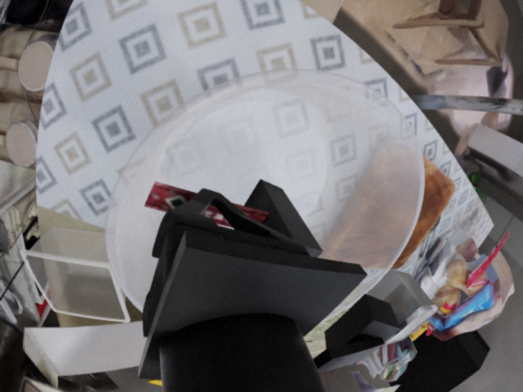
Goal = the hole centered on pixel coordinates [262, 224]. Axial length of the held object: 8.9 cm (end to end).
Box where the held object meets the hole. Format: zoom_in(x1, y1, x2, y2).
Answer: zoom_in(90, 140, 300, 350)
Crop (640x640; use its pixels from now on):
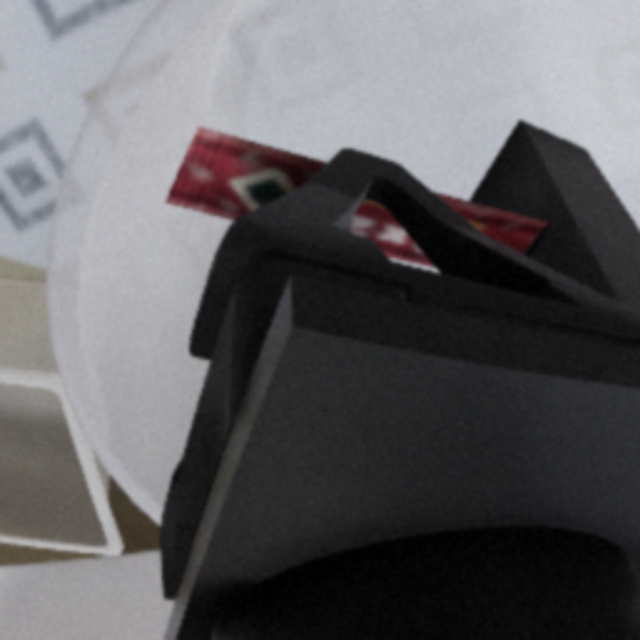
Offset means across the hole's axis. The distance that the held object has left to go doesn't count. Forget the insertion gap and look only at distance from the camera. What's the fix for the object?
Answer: Move it away from the camera.
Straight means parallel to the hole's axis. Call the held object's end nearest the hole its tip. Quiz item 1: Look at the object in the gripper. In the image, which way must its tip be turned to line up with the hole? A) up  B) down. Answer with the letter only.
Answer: B
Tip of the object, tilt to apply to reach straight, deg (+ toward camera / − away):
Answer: 2°
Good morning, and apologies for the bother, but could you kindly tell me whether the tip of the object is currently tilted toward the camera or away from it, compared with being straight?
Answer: Away
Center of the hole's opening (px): (527, 256)
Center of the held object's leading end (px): (522, 253)
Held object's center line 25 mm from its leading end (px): (435, 232)
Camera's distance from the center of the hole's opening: 20.1 cm
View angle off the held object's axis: 59 degrees
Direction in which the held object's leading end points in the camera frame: [0.84, 0.25, 0.49]
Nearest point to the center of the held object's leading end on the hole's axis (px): (503, 247)
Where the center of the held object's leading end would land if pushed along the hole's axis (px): (547, 261)
